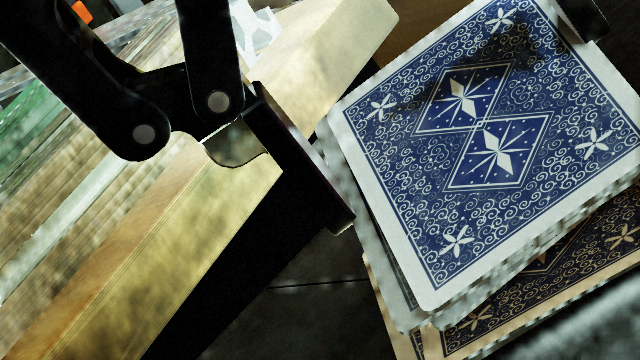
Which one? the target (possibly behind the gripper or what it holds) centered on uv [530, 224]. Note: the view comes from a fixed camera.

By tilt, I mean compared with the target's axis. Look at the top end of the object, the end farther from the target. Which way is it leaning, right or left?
Left
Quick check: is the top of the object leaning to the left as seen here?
Yes.
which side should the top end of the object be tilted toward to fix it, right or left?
right
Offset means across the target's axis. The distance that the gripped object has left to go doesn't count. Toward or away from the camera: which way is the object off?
Away from the camera
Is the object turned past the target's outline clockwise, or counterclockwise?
counterclockwise
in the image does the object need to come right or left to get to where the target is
right
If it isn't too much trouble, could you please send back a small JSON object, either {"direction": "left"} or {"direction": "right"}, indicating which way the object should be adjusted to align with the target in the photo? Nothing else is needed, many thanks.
{"direction": "right"}
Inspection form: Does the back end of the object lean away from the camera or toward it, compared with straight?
The back end leans 16.6° toward the camera.
